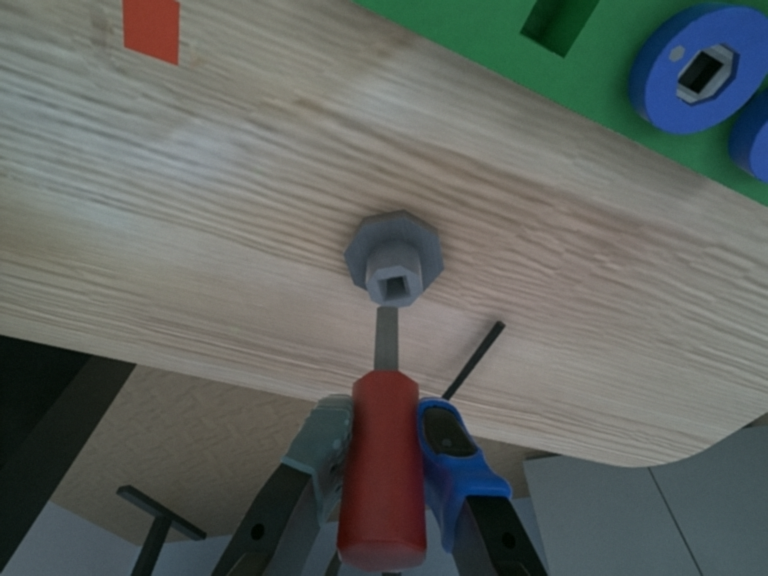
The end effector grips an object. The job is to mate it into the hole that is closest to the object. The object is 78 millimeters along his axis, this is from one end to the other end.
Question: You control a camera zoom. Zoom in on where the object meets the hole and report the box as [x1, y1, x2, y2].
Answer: [270, 130, 510, 370]
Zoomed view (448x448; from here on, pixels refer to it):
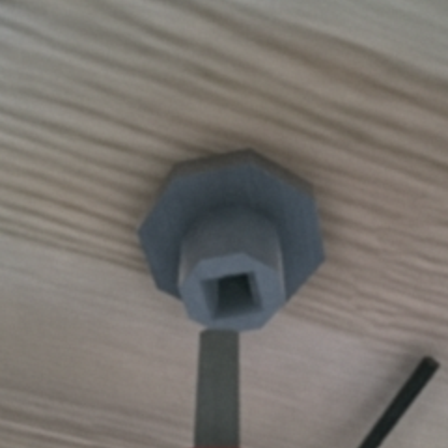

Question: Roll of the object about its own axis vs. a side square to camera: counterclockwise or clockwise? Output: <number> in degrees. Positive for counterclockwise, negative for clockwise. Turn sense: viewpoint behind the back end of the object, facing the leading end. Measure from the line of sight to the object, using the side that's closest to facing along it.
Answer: 1.7

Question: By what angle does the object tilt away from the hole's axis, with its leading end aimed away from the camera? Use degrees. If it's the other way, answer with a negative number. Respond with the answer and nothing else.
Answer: 0.5

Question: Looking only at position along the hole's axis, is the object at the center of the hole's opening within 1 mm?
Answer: No

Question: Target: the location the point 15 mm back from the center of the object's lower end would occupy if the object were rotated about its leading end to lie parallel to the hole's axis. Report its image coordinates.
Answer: [218, 396]

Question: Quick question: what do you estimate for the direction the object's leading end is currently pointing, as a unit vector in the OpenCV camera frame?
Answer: [0.02, -0.63, 0.78]

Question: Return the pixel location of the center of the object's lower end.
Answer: [219, 339]

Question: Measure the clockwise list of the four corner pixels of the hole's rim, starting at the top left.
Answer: [201, 280], [251, 272], [261, 310], [213, 318]

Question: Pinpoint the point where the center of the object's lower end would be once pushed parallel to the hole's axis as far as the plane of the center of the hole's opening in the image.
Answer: [221, 244]

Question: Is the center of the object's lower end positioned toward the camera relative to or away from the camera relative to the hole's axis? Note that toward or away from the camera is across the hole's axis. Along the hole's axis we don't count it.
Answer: Toward

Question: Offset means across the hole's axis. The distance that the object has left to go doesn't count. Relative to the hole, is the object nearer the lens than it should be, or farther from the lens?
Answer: Nearer

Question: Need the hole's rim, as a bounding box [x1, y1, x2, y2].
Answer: [201, 272, 261, 318]

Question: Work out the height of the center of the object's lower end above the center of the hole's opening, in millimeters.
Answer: 31

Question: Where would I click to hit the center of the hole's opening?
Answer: [232, 296]
